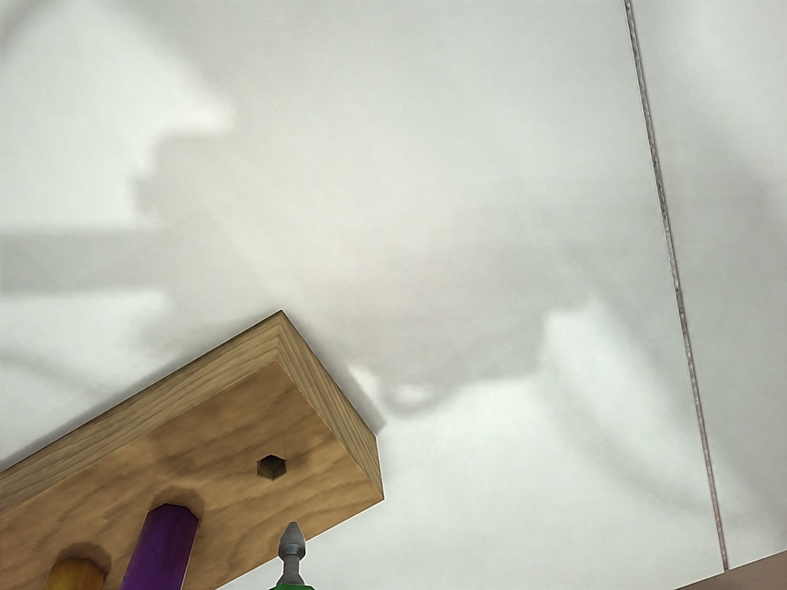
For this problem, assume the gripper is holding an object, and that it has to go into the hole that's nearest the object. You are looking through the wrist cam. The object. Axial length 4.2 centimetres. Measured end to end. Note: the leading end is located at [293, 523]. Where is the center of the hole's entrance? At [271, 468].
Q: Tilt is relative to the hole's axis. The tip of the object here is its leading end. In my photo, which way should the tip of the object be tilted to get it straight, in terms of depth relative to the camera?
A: Away from the camera
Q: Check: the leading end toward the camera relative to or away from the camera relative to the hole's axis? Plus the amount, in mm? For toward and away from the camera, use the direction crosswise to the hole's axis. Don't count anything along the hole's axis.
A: 8.7 mm toward
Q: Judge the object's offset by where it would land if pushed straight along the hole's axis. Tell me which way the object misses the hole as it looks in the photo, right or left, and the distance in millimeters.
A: Right, 4.9 millimeters
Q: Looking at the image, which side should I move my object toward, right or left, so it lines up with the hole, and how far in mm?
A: Left, 4.9 mm
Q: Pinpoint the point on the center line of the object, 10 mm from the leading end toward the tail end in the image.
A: [291, 572]
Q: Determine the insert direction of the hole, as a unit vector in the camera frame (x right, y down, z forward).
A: [-0.11, -0.40, 0.91]
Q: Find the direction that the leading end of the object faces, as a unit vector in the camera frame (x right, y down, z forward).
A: [-0.10, -0.50, 0.86]
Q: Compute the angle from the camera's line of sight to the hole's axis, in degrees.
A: 38
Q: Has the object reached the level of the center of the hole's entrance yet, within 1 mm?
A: no
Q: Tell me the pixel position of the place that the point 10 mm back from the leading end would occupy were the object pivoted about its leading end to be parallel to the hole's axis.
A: [291, 568]
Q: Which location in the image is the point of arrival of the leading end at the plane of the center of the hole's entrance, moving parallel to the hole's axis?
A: [296, 435]
